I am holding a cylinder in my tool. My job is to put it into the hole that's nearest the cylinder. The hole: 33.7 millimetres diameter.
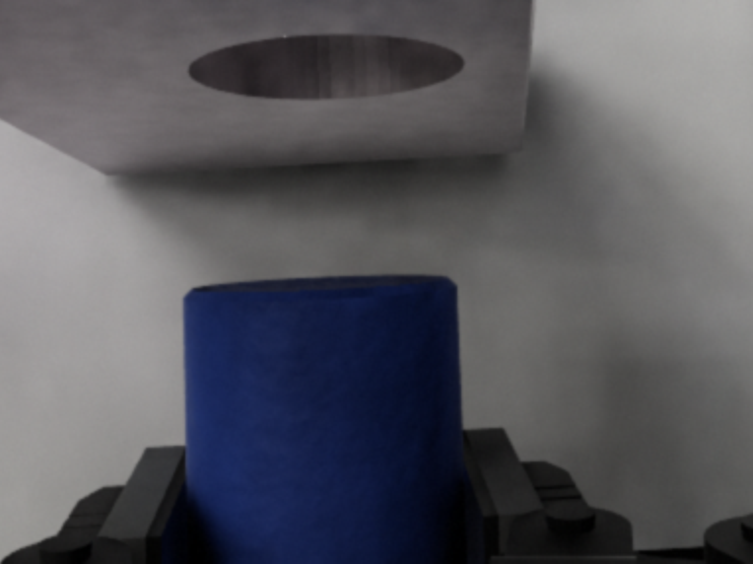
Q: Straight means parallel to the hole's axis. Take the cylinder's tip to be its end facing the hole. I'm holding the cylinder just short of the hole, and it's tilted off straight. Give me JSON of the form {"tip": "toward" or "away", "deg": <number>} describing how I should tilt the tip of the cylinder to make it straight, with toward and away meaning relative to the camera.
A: {"tip": "away", "deg": 7}
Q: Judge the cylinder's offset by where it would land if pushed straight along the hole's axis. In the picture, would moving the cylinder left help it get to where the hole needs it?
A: No
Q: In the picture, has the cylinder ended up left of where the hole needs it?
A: Yes
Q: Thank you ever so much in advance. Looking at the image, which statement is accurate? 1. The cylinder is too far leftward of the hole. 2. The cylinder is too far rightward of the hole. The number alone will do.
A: 1
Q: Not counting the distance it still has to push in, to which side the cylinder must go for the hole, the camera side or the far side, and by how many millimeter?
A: To the camera side, 2.7 mm.
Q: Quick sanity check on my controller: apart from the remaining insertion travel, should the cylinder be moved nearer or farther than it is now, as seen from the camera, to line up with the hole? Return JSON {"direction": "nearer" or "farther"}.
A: {"direction": "nearer"}
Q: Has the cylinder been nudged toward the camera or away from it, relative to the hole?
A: Away from it
